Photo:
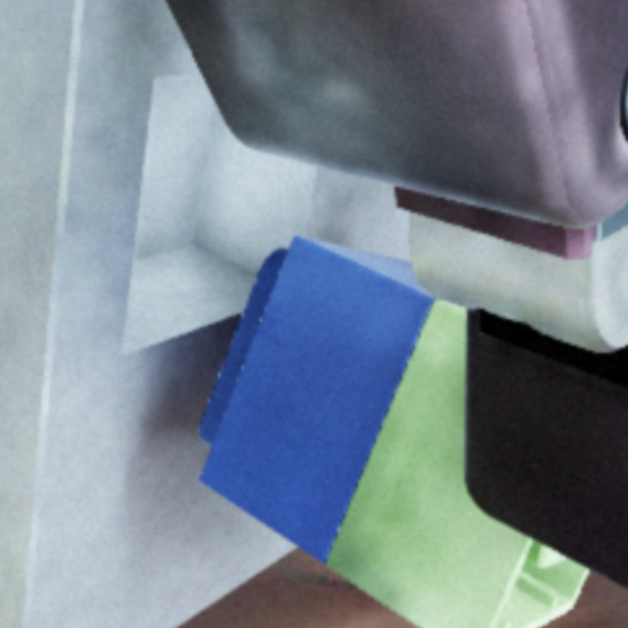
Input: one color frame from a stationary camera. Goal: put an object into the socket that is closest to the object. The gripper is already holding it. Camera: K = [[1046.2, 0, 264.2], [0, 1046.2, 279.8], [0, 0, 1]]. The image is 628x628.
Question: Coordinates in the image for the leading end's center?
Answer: (286, 348)

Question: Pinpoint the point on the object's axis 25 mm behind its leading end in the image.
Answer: (447, 434)

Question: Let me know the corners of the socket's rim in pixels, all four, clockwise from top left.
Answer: (154, 77), (337, 59), (294, 293), (121, 356)

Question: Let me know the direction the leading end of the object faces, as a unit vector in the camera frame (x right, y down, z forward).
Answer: [-0.75, -0.38, 0.54]

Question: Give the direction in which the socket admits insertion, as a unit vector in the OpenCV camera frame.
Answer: [-0.76, -0.36, 0.54]

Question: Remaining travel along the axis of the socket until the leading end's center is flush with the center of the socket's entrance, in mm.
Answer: 8.6 mm

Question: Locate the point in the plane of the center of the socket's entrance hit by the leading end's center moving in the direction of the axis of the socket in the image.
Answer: (237, 323)

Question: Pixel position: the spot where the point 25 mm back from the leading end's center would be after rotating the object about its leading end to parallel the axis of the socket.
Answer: (448, 431)

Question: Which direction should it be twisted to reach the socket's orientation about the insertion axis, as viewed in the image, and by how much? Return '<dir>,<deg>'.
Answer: counterclockwise,18.3

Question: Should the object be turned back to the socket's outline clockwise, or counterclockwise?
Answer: counterclockwise

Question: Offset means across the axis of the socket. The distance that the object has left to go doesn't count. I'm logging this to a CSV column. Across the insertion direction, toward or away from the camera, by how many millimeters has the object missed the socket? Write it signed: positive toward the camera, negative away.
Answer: -12.8

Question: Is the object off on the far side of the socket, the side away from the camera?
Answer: Yes

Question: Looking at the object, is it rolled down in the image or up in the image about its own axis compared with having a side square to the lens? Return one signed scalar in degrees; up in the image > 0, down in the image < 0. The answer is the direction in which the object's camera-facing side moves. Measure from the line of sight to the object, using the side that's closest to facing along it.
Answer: -13.0

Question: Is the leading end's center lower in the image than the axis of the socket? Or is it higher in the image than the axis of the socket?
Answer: lower

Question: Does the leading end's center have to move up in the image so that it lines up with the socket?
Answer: yes
